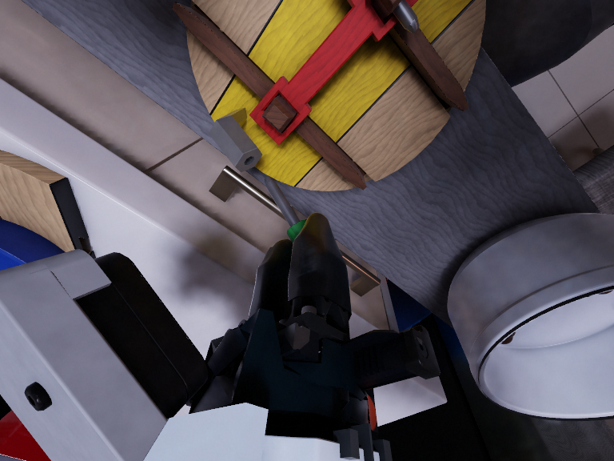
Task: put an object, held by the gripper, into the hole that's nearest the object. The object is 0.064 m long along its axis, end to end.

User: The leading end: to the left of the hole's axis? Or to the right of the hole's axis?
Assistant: right
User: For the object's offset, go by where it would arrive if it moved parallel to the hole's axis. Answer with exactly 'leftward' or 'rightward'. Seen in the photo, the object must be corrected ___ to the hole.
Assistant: leftward
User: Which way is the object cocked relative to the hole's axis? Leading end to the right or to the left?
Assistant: right
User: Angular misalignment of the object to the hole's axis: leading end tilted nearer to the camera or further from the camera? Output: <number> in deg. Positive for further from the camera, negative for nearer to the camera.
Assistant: 1
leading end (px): [266, 177]
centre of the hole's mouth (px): [249, 160]
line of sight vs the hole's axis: 62°
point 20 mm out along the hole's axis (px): [266, 182]
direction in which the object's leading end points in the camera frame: [-0.53, -0.83, 0.18]
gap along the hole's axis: 17 mm
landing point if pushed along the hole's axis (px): [251, 159]
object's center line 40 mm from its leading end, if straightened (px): [303, 224]
